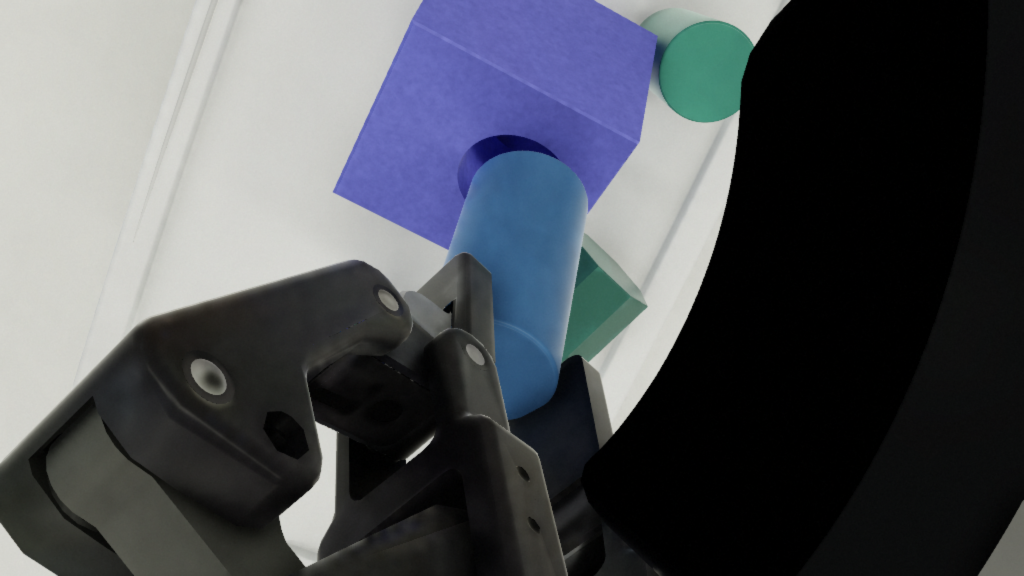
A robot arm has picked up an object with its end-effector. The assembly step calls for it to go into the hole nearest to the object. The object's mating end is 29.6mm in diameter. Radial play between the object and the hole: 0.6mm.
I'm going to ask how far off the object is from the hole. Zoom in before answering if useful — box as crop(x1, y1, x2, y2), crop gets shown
crop(360, 20, 810, 470)
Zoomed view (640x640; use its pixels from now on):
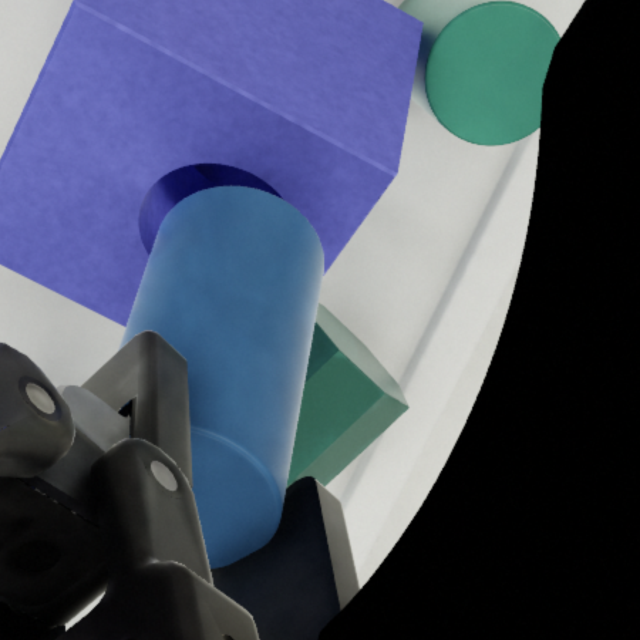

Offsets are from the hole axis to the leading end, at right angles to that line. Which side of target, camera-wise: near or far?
Near.

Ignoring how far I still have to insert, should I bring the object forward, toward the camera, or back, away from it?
I should bring it back.

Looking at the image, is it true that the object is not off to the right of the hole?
No

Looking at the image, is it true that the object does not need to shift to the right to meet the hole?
Yes

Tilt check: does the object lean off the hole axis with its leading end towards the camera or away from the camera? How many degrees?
away, 1°

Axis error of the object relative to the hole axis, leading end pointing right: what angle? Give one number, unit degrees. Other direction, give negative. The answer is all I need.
-1

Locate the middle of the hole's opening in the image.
[217, 232]

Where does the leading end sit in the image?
[239, 255]

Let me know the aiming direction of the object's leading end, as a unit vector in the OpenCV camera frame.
[0.16, -0.65, 0.74]

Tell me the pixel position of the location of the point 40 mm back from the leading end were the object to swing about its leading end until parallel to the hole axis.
[194, 410]

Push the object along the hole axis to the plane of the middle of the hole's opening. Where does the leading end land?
[259, 190]
